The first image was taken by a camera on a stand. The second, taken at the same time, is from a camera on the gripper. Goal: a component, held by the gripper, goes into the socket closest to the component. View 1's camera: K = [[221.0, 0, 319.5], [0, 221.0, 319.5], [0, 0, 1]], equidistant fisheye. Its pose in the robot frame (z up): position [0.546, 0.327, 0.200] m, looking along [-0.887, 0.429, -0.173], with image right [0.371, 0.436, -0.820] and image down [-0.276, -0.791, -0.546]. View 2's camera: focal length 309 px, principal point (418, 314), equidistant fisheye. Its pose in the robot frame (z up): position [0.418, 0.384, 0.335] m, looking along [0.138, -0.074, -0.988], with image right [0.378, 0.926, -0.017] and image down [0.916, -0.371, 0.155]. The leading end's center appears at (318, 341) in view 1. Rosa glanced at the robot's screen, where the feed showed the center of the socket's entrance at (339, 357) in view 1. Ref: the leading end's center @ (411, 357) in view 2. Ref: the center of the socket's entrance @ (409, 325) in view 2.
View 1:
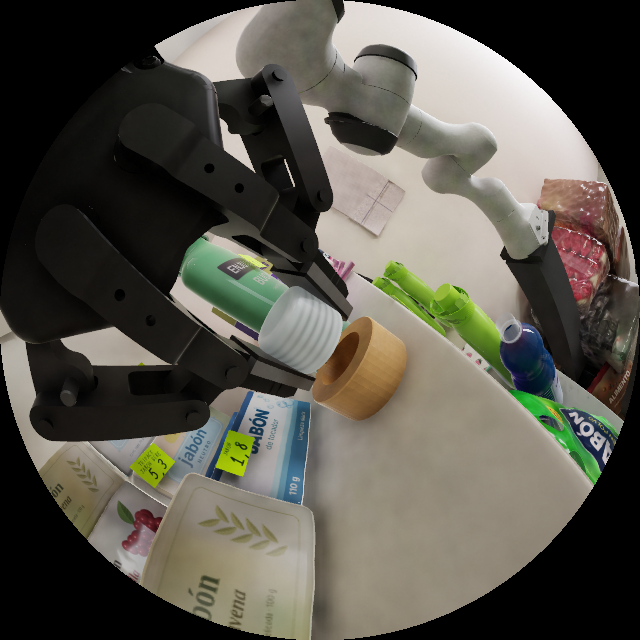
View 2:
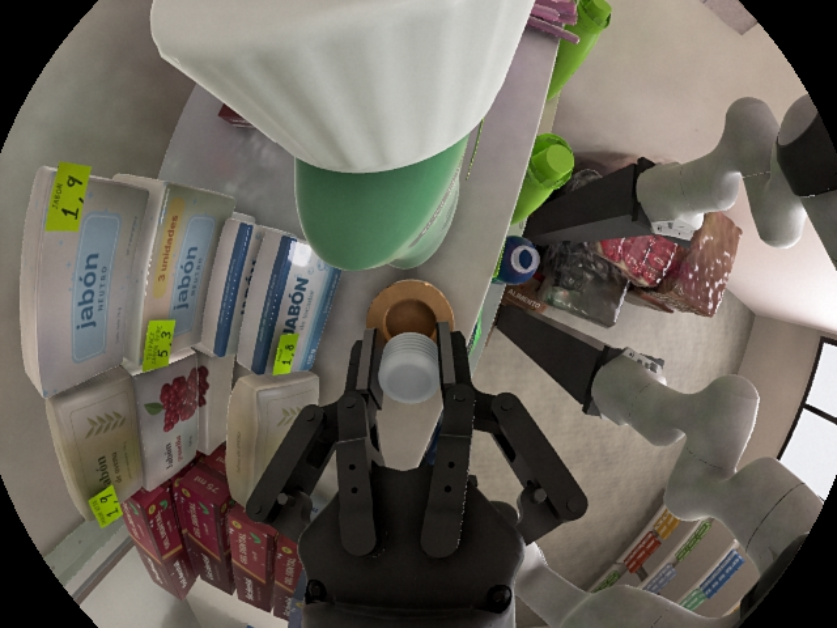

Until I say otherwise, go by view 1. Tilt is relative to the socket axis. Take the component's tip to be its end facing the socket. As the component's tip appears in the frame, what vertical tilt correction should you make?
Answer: Tip tilted down

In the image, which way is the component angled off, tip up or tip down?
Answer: Tip up

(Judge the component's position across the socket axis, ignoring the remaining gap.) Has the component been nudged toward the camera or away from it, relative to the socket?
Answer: Toward it

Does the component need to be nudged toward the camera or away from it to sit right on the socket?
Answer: Away from it

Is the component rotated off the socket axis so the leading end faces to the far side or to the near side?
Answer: Far side

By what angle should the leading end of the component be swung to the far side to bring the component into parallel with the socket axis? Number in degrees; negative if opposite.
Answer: -14
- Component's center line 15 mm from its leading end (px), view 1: (289, 324)
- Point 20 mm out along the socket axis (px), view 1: (306, 336)
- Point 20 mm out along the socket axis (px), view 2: (408, 333)
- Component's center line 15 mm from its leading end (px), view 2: (409, 373)
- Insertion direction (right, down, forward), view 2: [0.02, -0.16, 0.99]
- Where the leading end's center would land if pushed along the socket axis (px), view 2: (412, 348)
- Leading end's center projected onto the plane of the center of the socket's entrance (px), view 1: (349, 361)

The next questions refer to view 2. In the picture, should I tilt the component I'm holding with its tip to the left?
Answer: Yes

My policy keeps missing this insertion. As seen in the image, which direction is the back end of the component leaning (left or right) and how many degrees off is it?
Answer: Left, 2 degrees
